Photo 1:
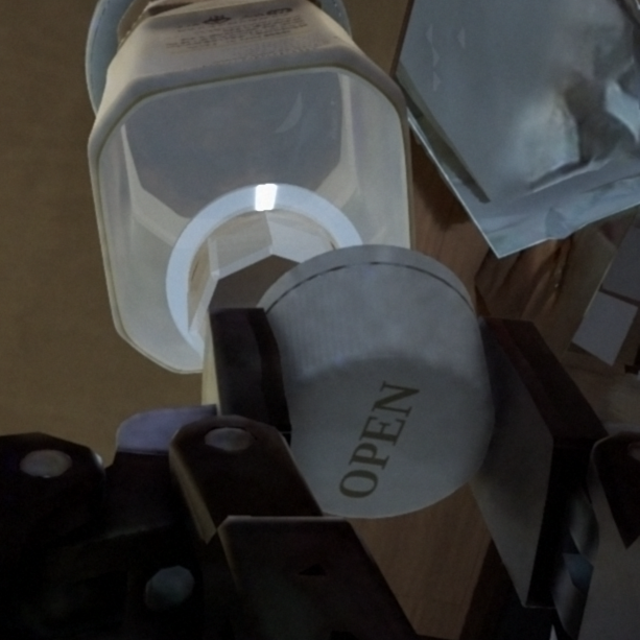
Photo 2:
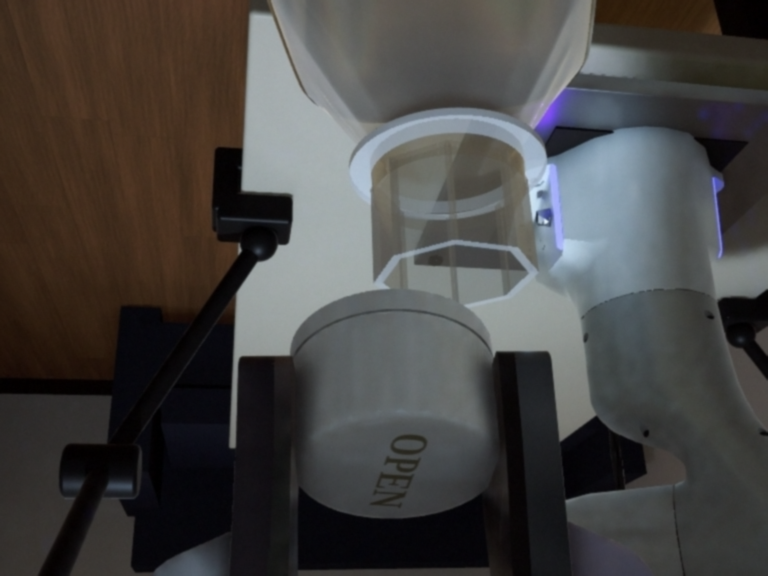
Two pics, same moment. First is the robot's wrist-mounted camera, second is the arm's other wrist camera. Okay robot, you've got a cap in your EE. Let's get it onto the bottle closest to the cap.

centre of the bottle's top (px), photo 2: (455, 278)
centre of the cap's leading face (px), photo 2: (390, 353)

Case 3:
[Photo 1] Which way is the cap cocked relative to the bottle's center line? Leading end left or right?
right

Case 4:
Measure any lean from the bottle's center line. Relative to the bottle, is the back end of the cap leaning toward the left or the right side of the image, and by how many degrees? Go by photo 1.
Toward the left side, 5 degrees
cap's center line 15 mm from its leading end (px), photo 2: (394, 436)
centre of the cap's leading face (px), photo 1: (360, 335)
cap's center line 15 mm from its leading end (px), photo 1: (372, 408)
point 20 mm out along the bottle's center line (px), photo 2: (464, 400)
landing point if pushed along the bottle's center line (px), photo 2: (388, 288)

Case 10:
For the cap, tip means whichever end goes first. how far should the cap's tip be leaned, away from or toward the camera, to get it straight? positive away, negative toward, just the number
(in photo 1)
+16°

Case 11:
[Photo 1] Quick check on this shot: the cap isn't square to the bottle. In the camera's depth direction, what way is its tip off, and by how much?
Toward the camera, 16°
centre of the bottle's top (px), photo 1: (276, 327)
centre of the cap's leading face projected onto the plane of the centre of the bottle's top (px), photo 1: (349, 307)
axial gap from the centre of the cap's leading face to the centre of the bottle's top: 11.1 mm
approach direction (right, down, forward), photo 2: [-0.03, -0.91, 0.42]

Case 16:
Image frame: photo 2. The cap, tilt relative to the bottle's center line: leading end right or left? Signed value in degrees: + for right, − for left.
-1

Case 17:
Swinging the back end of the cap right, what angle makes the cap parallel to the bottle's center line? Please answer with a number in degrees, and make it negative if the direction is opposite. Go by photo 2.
-1
